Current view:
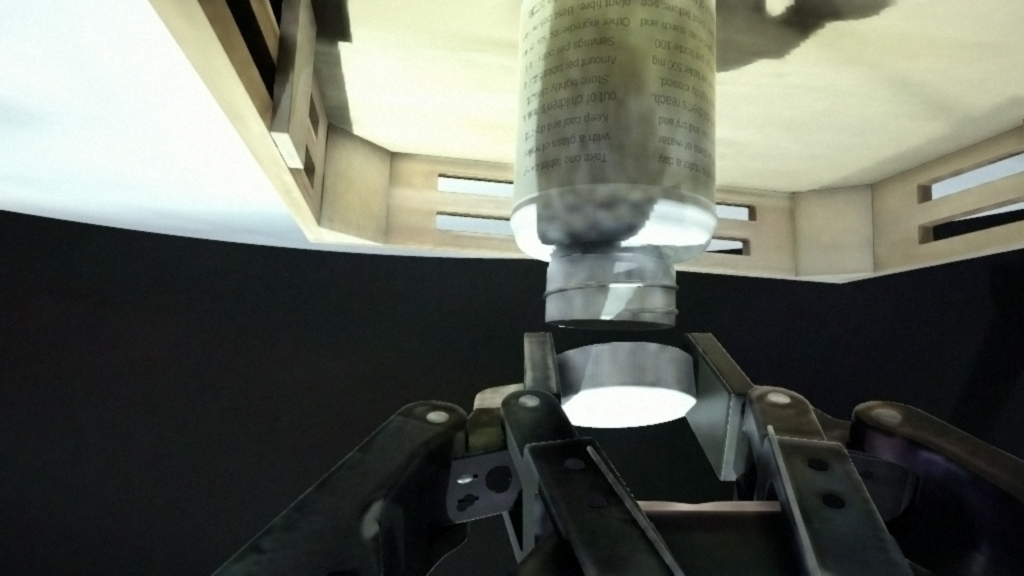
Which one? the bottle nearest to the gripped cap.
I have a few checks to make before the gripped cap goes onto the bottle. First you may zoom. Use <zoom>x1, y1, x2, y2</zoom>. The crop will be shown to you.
<zoom>480, 220, 780, 520</zoom>
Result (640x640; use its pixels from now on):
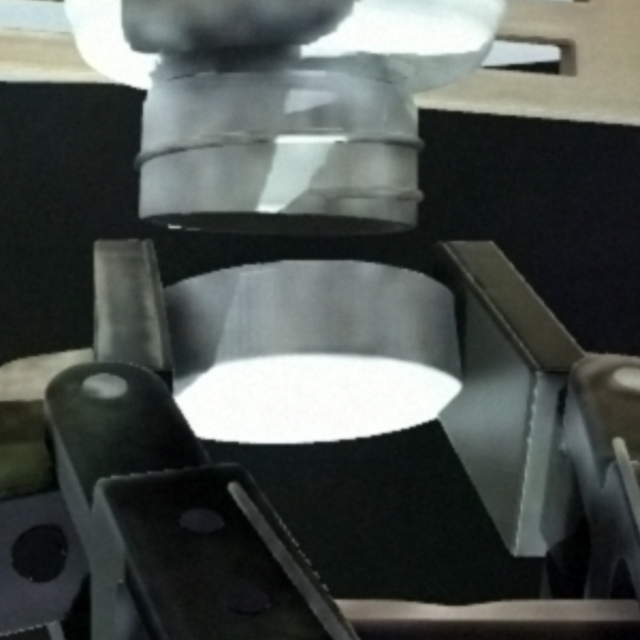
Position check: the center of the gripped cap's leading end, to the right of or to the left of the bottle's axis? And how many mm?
2.3 mm right
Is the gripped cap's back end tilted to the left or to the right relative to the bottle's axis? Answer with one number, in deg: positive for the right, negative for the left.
+5
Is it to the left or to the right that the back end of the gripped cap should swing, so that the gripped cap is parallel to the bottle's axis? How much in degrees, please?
5 degrees left
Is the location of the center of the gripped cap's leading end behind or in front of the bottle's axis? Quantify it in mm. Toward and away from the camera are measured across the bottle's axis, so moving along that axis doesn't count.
Unclear from this view: probably between 11.0 mm in front and 3.0 mm behind. A closer look or another angle would help.
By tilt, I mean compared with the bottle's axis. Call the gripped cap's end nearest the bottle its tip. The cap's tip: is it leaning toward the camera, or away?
away
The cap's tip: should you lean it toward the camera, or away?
toward
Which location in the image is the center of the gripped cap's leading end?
[292, 316]
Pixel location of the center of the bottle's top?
[275, 224]
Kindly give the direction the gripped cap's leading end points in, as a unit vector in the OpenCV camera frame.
[0.00, -0.90, 0.44]
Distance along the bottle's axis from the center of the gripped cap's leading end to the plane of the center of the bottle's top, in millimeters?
11.6 mm
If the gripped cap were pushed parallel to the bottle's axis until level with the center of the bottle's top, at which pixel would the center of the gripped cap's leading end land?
[294, 224]
